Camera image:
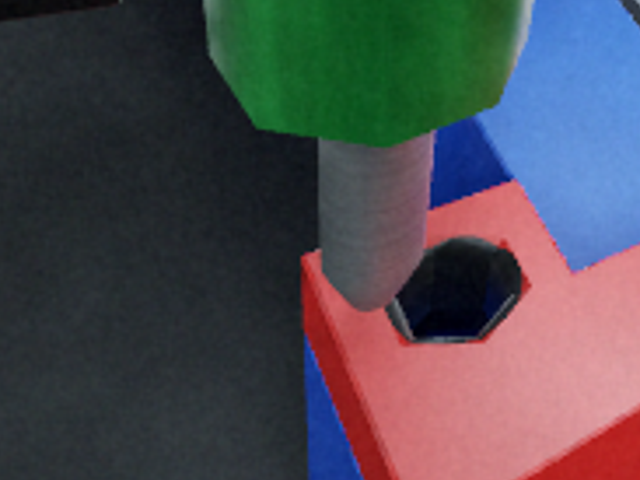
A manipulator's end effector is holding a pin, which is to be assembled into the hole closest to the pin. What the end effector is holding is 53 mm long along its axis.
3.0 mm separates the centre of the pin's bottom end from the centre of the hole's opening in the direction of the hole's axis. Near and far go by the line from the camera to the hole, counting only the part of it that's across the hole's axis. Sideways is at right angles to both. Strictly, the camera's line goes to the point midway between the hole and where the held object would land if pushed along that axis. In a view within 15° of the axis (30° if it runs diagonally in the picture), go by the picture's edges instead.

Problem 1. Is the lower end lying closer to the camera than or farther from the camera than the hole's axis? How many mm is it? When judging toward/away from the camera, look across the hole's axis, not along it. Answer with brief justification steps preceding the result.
Lower end at x=372, y=294, hole at x=456, y=287
Gap along the axis ≈ 3.0 mm
Pushed straight in, it lands at x=371, y=318
Its miss has a component of 21.0 px closer to the camera
Scale that way ≈ 11.9 px/mm
Offset = 21.0 / 11.9 = 1.8 mm
So: 1.8 mm closer
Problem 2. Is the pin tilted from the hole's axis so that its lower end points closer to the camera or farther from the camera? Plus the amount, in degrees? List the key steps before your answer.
If it were straight, the pin would be seen about 33° from end-on
It's seen about 33° from end-on
Its back end leans 33 - 33 = 0°
So: 0°
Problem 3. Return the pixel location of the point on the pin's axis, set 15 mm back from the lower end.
x=377, y=158
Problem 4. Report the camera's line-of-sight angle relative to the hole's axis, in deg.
33
